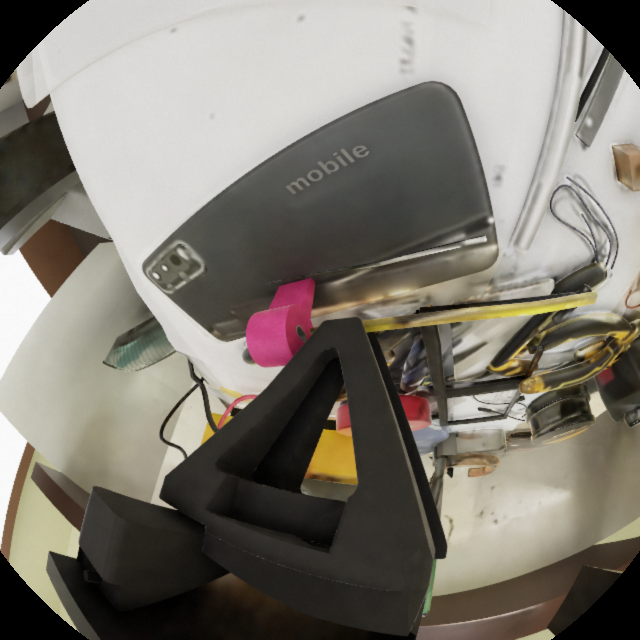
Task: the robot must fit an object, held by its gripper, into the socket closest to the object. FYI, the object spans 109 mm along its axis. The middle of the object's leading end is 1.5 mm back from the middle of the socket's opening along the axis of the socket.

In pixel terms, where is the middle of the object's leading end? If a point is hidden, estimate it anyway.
[312, 333]

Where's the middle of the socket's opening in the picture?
[301, 333]

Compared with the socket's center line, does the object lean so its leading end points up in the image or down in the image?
Up

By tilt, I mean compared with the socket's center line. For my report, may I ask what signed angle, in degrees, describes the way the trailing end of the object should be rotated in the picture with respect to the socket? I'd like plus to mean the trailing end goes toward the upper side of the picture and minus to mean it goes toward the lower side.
+2°

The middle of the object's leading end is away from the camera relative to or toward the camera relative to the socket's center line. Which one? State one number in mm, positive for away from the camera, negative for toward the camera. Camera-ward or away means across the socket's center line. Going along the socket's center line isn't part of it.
5.9

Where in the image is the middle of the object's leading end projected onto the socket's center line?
[304, 333]

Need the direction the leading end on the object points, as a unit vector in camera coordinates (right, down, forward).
[-0.90, 0.12, 0.42]

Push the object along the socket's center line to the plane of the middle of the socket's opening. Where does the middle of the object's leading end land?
[308, 333]

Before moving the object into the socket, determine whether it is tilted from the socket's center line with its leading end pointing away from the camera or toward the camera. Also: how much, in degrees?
1° away

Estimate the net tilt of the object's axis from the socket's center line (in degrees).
3

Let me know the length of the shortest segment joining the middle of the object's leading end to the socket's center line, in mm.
5.9
